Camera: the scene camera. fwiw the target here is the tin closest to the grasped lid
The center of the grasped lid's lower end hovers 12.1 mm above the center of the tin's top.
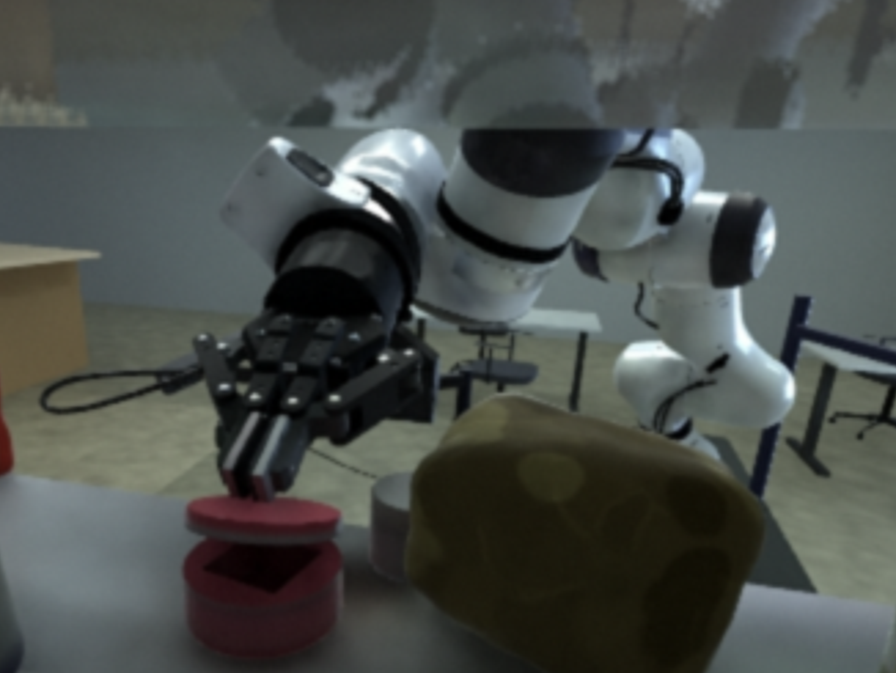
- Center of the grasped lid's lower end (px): (264, 526)
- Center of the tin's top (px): (263, 559)
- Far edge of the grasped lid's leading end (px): (261, 512)
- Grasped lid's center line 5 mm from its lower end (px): (265, 514)
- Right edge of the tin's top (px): (342, 555)
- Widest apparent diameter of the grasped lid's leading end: 157 px
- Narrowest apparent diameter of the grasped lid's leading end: 32 px
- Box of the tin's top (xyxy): [182, 522, 342, 606]
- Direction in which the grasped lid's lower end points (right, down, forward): [-0.08, 1.00, 0.02]
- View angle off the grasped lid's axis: 78°
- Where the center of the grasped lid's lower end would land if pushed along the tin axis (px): (265, 551)
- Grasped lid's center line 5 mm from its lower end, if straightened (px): (264, 516)
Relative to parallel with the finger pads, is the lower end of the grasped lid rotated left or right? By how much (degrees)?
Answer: Can't tell exactly from this view: probably between 4° left and 31° right. A closer look or another angle would help.
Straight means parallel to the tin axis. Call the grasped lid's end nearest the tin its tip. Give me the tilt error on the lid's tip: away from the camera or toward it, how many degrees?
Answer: Toward the camera, 17°
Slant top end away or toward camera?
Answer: toward
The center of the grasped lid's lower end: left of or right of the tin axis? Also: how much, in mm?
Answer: 0.6 mm right
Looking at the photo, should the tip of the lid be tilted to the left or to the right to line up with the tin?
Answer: To the right.
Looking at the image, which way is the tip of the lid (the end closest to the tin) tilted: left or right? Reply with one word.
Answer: left
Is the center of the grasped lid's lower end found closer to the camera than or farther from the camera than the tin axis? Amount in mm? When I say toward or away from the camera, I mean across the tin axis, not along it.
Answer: 6.5 mm farther
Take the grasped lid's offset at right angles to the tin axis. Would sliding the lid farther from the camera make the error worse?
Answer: Yes
